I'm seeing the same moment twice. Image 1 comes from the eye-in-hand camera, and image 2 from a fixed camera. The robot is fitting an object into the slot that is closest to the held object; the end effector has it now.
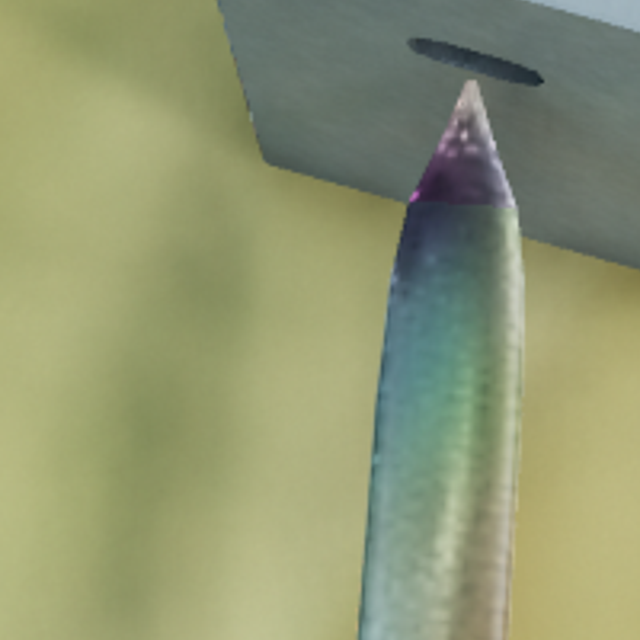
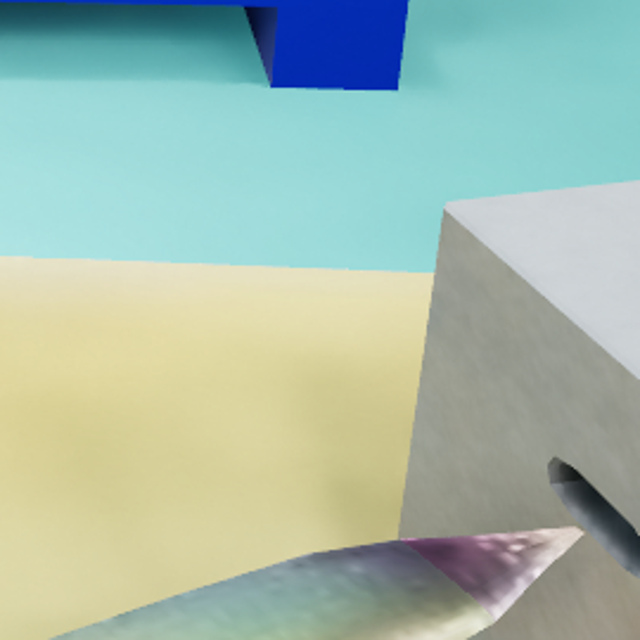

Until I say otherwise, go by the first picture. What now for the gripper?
Swing the object's back end 12.9° to the left, pivoting on its leading end. Move the object 1 mm toward the viewer. Then guide it straight in.
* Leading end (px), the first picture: (471, 79)
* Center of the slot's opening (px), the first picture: (475, 61)
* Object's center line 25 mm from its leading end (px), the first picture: (455, 293)
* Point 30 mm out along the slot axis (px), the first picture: (392, 307)
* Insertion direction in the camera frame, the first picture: [0.27, -0.93, 0.27]
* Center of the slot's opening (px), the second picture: (598, 517)
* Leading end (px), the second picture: (580, 530)
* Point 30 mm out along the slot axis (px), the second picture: (273, 562)
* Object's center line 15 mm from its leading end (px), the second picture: (443, 579)
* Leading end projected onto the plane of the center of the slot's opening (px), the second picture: (597, 527)
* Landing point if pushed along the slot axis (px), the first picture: (476, 66)
